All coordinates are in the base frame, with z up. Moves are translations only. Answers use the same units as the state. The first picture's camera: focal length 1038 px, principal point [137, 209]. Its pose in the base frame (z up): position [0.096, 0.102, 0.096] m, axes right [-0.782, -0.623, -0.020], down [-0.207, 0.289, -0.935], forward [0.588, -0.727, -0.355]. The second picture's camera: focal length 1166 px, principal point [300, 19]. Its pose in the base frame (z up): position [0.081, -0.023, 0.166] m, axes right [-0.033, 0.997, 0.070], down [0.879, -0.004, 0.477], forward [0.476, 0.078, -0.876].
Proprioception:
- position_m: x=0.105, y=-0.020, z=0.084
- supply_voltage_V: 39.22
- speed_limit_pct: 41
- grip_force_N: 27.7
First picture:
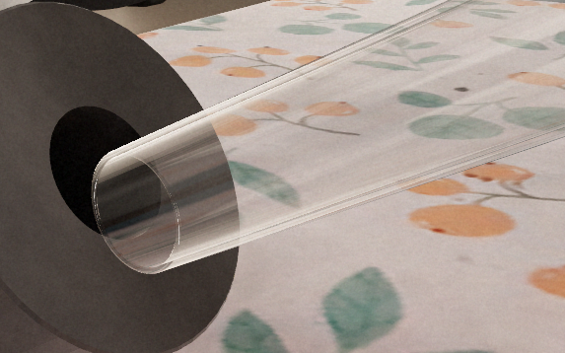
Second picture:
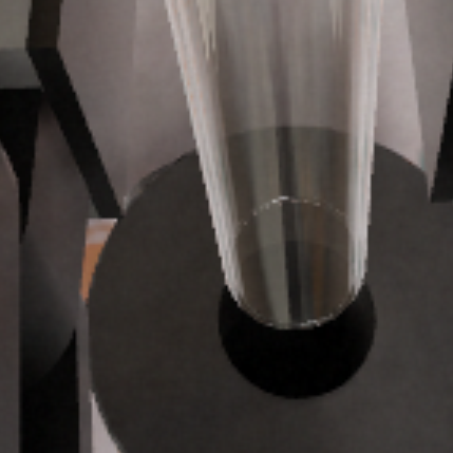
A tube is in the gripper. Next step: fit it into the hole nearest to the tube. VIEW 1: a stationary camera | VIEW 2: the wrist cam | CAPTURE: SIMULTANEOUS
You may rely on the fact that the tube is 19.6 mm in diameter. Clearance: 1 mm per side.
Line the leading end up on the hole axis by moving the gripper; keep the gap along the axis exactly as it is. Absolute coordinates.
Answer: x=0.109, y=-0.020, z=0.090
